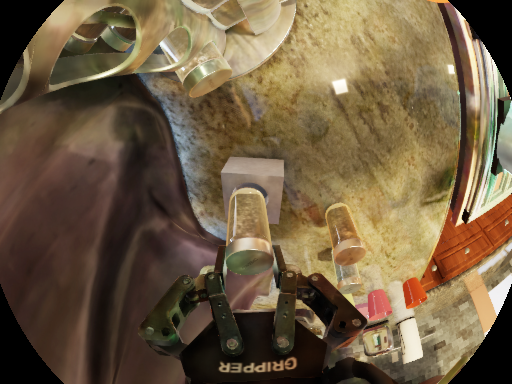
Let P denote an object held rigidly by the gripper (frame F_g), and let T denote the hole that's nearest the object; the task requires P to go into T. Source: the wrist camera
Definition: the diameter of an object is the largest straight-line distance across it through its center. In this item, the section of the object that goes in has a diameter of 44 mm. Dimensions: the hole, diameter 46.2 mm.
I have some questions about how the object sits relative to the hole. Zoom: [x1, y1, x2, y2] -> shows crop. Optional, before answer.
[170, 150, 310, 290]
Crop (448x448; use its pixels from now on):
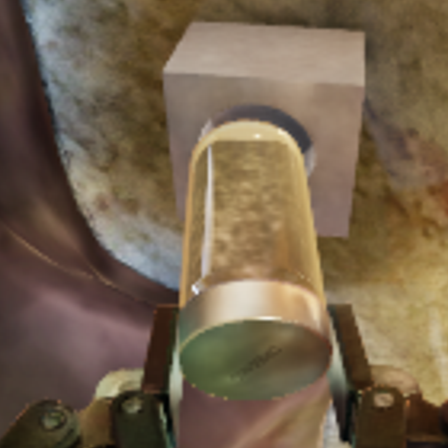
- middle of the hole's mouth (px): (256, 154)
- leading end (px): (246, 163)
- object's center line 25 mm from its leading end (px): (248, 206)
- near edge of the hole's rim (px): (268, 106)
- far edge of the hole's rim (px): (245, 196)
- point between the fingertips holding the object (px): (252, 326)
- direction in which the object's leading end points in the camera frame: [-0.06, -0.57, 0.82]
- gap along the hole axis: 5 mm
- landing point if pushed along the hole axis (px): (248, 156)
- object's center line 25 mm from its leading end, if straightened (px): (235, 205)
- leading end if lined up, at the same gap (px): (254, 161)
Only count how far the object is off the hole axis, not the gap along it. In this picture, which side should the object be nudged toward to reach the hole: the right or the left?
It should be nudged toward the right.
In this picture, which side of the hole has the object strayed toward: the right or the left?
It has strayed toward the left.
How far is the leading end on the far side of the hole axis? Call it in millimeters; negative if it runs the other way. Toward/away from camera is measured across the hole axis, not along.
2
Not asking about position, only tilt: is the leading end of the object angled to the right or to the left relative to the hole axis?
left
